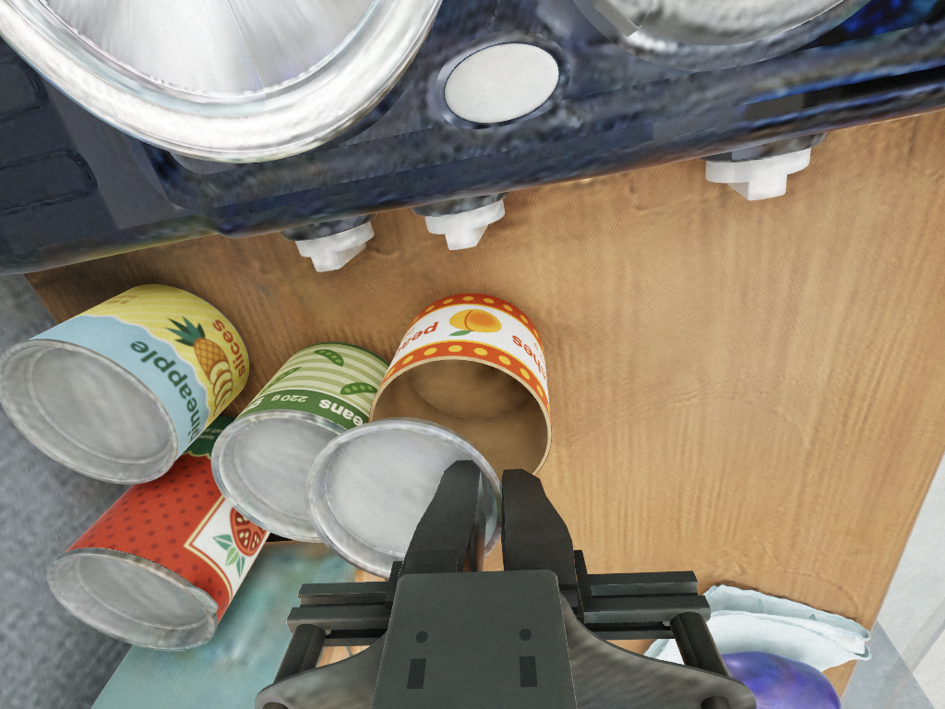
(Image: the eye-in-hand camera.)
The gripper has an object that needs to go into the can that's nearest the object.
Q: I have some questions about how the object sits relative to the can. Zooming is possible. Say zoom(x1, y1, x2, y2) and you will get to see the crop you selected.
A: zoom(250, 329, 630, 709)
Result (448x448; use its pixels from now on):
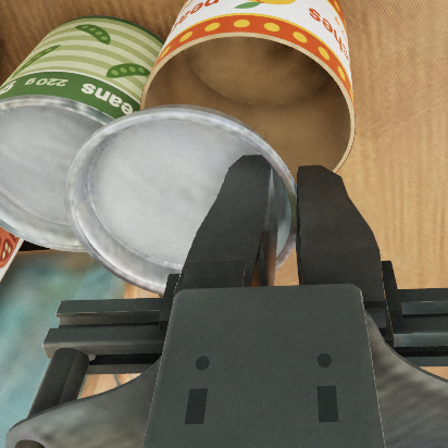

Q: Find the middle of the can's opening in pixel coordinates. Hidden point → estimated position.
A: (246, 125)

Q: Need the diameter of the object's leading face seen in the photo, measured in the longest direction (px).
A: 206

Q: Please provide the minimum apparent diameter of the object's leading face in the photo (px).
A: 160

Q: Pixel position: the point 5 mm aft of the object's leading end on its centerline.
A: (184, 203)

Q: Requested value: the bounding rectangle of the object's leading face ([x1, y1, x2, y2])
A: [86, 103, 289, 267]

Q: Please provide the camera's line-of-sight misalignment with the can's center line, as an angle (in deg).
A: 40.3

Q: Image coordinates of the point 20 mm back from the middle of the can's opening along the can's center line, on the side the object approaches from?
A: (237, 173)

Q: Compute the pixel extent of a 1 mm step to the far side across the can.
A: 2.6

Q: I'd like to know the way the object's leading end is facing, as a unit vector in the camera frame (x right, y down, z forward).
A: [0.06, -0.40, 0.92]

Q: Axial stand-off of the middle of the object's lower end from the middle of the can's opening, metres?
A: 0.015 m

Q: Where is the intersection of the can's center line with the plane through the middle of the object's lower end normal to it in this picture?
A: (240, 159)

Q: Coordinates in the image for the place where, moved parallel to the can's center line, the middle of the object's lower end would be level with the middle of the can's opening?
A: (197, 156)

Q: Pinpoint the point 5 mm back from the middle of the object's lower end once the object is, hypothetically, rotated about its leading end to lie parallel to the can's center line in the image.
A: (183, 204)

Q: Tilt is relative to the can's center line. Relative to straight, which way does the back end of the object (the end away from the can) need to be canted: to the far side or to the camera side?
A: Far side

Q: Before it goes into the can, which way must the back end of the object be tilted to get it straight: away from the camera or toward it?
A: The back end must be tilted 6.4° away from the camera.

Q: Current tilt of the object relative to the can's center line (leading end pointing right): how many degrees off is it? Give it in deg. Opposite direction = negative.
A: -0.3

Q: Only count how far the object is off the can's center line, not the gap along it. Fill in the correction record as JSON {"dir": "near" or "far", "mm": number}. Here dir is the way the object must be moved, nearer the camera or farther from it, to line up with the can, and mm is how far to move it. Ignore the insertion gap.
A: {"dir": "near", "mm": 17}

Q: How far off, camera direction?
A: 17 mm too far from the camera.
